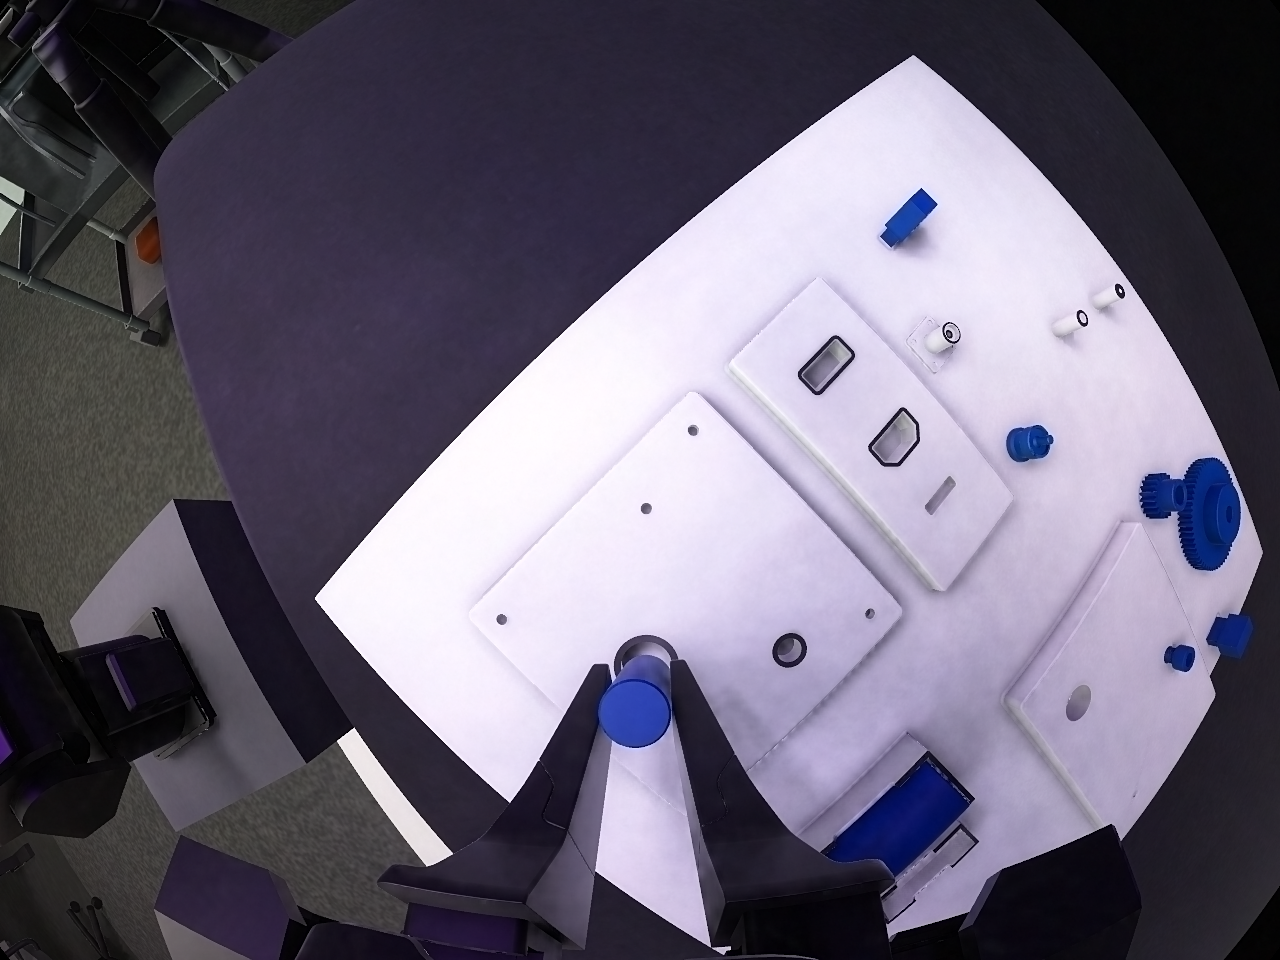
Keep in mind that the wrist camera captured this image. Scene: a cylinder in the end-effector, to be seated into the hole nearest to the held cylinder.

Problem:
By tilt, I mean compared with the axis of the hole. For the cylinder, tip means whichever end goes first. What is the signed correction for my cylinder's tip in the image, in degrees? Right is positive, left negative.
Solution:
-3°
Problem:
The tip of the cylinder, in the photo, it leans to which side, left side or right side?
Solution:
right
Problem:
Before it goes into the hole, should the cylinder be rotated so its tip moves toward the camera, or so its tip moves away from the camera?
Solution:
It should be rotated so its tip moves toward the camera.
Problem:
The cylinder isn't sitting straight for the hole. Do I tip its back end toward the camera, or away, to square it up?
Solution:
Away
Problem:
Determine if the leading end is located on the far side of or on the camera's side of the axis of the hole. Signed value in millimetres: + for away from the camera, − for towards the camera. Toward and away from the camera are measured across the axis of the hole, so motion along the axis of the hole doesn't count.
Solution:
-0.1
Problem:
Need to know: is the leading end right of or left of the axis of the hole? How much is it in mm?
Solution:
0.3 mm left
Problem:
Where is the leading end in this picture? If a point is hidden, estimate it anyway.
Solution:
[646, 680]
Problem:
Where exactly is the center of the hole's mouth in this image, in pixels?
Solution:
[646, 666]
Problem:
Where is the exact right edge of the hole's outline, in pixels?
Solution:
[672, 664]
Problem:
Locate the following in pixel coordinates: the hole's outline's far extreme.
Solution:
[647, 690]
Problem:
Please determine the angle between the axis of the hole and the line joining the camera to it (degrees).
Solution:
17
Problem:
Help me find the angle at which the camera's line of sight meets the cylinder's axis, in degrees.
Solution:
10
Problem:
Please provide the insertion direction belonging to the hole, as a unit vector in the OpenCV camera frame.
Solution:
[0.00, 0.05, 1.00]
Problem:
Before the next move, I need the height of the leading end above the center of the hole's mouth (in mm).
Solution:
15.5
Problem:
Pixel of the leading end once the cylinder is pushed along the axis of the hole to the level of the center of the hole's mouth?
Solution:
[645, 666]
